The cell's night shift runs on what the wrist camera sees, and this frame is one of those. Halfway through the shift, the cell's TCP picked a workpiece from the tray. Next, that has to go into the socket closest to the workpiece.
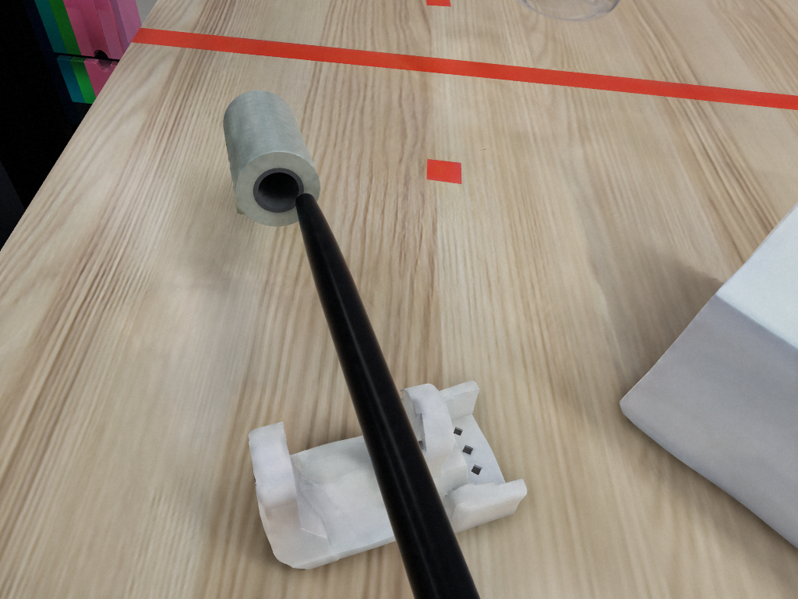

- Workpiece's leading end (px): (304,198)
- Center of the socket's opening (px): (278,190)
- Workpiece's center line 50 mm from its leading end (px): (334,283)
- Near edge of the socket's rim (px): (272,173)
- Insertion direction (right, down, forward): [-0.29, -0.62, 0.73]
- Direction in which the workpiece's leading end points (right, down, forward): [-0.30, -0.64, 0.71]
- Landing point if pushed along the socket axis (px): (300,189)
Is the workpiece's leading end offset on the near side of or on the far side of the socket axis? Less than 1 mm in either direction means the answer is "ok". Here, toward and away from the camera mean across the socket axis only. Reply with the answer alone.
Far side
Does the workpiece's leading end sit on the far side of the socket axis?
Yes
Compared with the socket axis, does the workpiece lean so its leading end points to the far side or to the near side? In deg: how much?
Near side, 1°
